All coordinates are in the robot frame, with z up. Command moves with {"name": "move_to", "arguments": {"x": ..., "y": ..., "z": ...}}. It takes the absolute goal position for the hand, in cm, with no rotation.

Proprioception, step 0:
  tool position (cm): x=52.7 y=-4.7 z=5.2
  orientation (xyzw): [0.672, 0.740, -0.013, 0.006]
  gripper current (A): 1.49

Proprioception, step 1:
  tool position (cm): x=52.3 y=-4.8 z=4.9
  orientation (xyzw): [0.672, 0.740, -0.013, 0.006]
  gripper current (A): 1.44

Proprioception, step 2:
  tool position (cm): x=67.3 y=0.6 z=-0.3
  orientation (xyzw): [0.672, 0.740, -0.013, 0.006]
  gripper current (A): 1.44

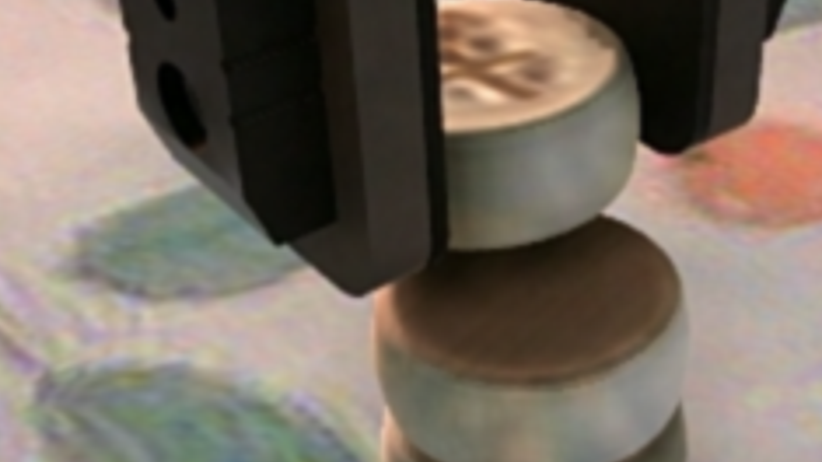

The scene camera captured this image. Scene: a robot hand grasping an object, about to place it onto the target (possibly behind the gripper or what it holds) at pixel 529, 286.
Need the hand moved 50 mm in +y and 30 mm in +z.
{"name": "move_to", "arguments": {"x": 67.3, "y": 5.6, "z": 2.7}}
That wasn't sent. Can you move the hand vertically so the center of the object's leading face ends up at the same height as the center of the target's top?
{"name": "move_to", "arguments": {"x": 67.3, "y": 0.6, "z": -0.6}}
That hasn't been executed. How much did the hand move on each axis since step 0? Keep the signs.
x=14.6 y=5.3 z=-5.5
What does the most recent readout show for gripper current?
1.44 A
